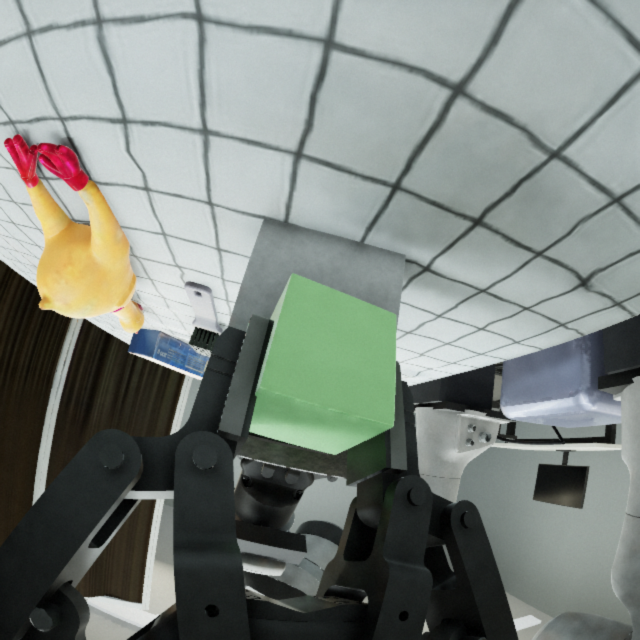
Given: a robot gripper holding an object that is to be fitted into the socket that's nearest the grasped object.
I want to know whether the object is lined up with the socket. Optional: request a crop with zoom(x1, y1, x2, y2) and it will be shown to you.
zoom(180, 280, 400, 500)
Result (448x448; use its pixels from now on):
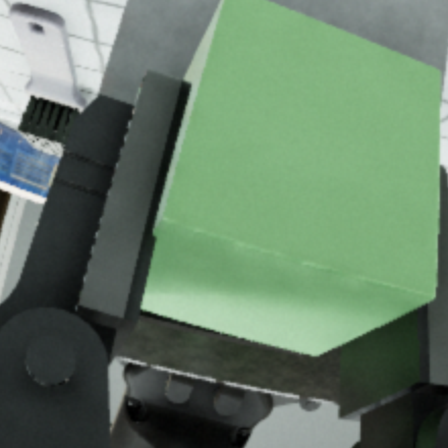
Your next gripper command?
Swing the object's tail end 15 degrees left and 17 degrees down in the image, pivoting on its leading end. Then push it straight in.
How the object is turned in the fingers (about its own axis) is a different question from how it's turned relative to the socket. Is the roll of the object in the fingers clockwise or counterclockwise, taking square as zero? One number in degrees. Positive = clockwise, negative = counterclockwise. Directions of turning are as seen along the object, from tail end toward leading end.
2
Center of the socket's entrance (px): x=233, y=239
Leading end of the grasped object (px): x=238, y=230
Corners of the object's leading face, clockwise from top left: x=168, y=110, x=340, y=171, x=316, y=357, x=112, y=301
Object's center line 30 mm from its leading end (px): x=309, y=151
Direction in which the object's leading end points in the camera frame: [-0.37, 0.54, 0.76]
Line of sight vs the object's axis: 28 degrees
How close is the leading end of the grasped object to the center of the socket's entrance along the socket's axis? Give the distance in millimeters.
Hard to tell from nearly end-on: probably 12 to 27 mm. A look from the side would help.
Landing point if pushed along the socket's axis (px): x=232, y=238
